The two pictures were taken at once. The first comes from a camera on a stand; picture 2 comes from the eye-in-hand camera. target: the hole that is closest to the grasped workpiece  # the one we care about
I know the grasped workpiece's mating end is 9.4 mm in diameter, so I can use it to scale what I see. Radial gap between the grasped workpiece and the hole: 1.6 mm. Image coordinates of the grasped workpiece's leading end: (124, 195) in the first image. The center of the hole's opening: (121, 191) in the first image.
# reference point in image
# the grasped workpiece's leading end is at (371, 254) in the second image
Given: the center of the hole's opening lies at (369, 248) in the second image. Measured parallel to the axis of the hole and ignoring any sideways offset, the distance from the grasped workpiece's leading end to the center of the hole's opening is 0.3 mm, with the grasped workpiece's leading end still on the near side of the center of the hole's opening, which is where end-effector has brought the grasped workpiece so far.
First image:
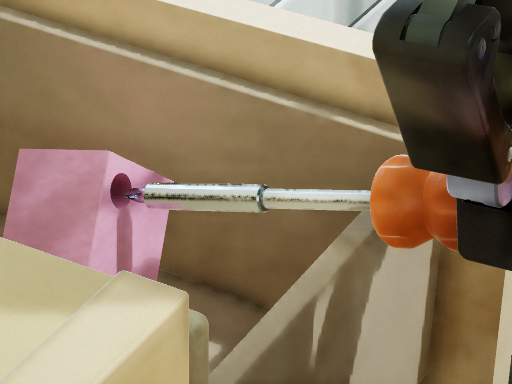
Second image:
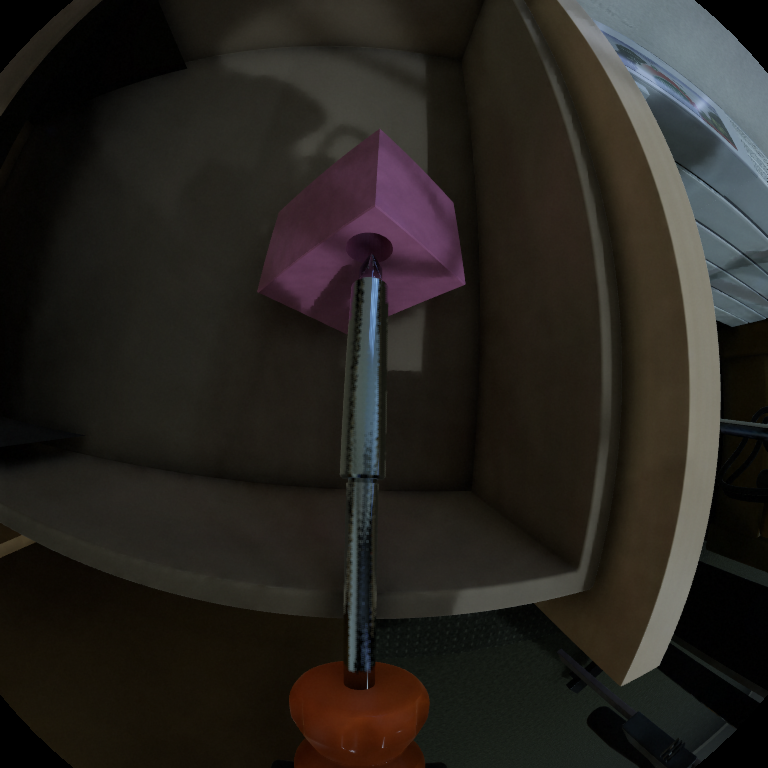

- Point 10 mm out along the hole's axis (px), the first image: (144, 191)
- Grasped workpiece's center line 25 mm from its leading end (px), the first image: (183, 196)
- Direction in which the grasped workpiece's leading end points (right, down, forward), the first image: [-0.85, -0.02, 0.53]
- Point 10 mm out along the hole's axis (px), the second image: (367, 278)
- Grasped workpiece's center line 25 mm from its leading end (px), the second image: (367, 335)
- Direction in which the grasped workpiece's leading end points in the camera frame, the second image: [0.02, -0.94, 0.34]
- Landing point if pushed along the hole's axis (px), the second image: (371, 254)
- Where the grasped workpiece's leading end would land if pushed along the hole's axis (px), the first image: (123, 195)
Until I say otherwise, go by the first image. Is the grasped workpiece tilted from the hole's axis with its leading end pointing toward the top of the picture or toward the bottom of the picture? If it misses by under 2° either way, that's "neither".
neither
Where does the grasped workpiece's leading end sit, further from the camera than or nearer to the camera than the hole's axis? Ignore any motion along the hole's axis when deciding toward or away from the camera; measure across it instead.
Further
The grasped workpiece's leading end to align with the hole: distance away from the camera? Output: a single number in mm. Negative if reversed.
-1.7
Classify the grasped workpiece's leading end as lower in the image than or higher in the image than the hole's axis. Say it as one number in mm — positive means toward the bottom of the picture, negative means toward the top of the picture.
1.4
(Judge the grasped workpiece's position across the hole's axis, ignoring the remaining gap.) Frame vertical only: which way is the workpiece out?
Toward the bottom
